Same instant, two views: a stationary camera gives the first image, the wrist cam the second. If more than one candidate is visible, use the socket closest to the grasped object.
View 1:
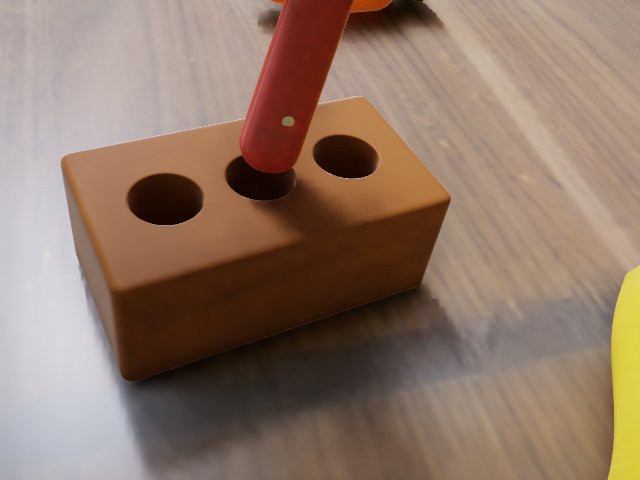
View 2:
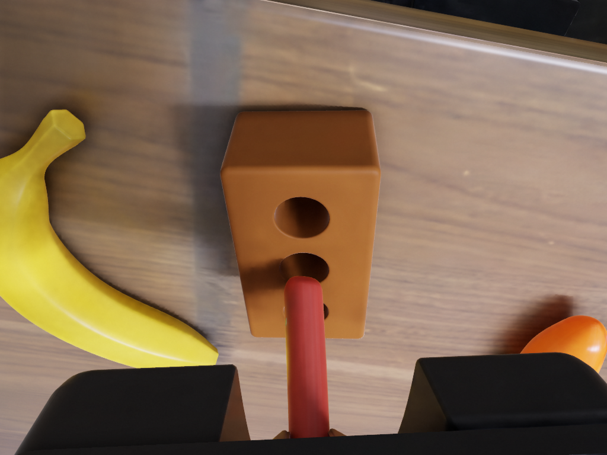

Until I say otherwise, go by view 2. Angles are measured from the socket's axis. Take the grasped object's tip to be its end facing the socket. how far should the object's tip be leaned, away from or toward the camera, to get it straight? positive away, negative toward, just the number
+15°
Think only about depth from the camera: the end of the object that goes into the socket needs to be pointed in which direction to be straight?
Away from the camera
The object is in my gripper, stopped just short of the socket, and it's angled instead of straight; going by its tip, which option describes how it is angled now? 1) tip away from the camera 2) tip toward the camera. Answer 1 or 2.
2
